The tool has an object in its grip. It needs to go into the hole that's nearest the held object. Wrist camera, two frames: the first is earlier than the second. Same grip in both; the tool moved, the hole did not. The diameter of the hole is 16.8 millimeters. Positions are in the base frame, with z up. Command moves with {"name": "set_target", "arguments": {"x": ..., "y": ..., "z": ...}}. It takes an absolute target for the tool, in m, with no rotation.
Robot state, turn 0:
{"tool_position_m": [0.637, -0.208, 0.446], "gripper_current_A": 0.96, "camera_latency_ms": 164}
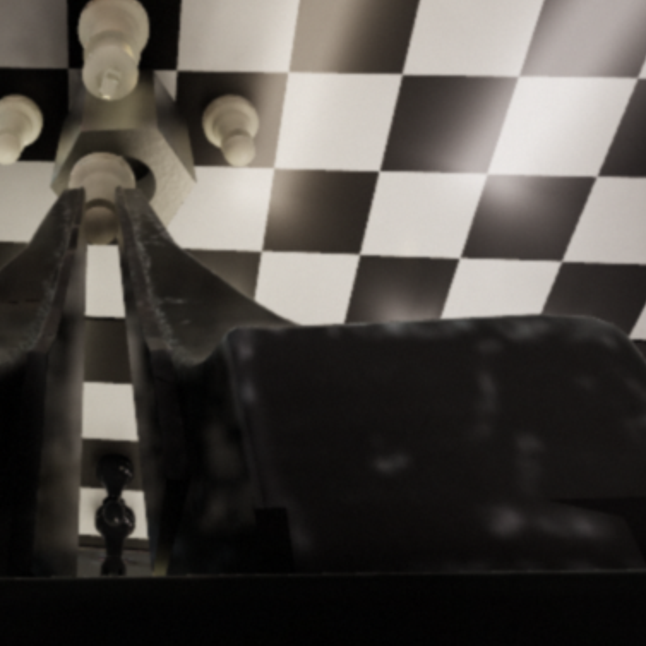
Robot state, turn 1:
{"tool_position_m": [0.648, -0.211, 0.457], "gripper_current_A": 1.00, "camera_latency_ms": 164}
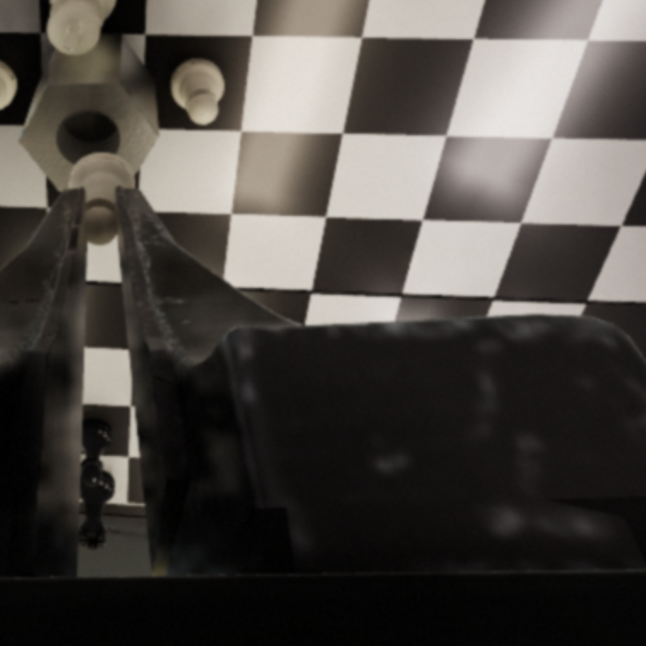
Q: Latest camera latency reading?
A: 164 ms
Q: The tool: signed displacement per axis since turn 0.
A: [0.011, -0.003, 0.011]
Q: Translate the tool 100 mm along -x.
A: {"name": "set_target", "arguments": {"x": 0.548, "y": -0.211, "z": 0.457}}
